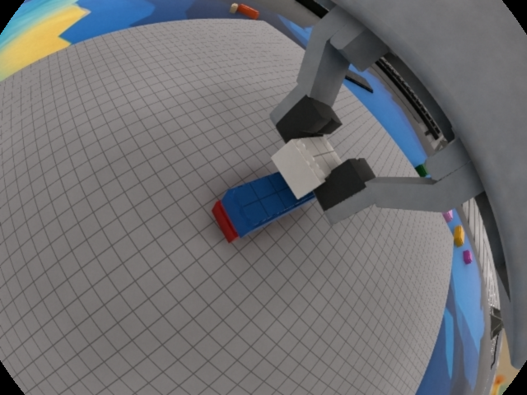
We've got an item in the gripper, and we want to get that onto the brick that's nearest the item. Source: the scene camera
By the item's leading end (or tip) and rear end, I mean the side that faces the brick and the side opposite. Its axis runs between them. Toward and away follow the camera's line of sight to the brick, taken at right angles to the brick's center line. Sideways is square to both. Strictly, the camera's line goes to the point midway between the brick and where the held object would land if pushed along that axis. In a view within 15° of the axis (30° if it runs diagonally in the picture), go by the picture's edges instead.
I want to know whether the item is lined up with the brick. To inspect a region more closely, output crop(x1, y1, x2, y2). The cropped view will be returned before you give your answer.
crop(190, 90, 370, 270)
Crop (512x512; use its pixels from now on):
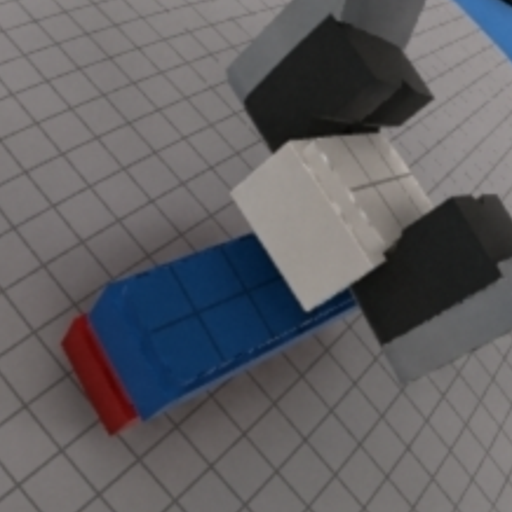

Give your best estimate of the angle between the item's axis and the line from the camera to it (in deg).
62

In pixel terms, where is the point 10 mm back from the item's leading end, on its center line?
(375, 188)

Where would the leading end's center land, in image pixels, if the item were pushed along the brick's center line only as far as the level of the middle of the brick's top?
(286, 259)

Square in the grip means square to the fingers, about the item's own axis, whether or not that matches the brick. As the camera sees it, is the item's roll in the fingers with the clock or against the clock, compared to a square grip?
against the clock

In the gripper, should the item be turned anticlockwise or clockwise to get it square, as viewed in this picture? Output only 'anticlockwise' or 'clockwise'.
clockwise

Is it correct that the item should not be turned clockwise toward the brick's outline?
No

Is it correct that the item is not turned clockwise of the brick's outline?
Yes

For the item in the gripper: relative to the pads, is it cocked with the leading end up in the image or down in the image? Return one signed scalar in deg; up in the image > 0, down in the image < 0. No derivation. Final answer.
0

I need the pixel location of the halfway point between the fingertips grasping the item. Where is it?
(328, 225)

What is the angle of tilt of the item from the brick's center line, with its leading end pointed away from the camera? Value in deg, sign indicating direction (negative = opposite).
-16

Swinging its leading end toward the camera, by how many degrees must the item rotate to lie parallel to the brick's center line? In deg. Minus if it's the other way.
-16

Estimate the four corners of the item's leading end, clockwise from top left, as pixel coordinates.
(228, 192), (321, 172), (383, 264), (306, 312)

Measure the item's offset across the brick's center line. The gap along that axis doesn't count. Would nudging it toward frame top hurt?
Yes

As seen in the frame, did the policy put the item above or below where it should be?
Above

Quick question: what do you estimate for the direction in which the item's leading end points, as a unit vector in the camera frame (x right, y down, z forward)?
[-0.62, 0.46, 0.64]

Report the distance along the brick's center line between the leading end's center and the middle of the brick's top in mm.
7 mm
